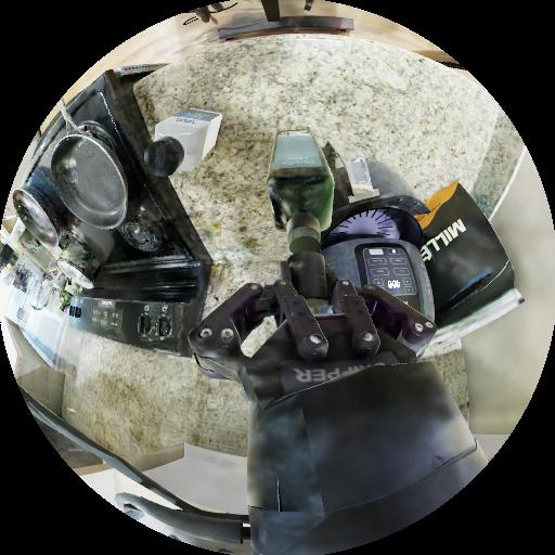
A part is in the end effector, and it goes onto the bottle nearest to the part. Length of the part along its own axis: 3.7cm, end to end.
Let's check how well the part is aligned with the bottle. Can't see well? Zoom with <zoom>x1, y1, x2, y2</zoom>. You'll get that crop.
<zoom>240, 210, 350, 320</zoom>
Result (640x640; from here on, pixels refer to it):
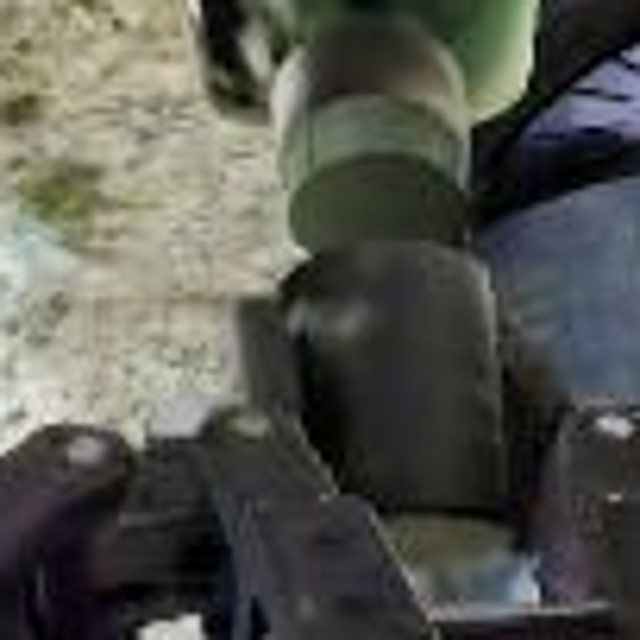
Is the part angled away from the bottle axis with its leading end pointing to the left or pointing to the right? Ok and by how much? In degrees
0.6° left
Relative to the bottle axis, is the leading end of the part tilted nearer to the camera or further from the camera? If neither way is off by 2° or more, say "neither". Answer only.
Nearer
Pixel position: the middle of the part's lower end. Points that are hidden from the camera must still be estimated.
(383, 292)
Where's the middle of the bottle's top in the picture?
(377, 216)
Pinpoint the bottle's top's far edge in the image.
(381, 274)
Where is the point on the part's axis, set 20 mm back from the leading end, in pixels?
(392, 423)
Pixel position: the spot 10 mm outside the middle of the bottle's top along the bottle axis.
(380, 267)
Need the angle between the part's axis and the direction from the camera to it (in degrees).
62.8
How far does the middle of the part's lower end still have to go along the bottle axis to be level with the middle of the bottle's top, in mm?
13 mm
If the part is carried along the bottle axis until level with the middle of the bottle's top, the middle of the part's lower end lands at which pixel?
(379, 223)
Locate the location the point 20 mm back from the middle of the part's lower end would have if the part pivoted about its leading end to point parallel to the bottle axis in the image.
(390, 410)
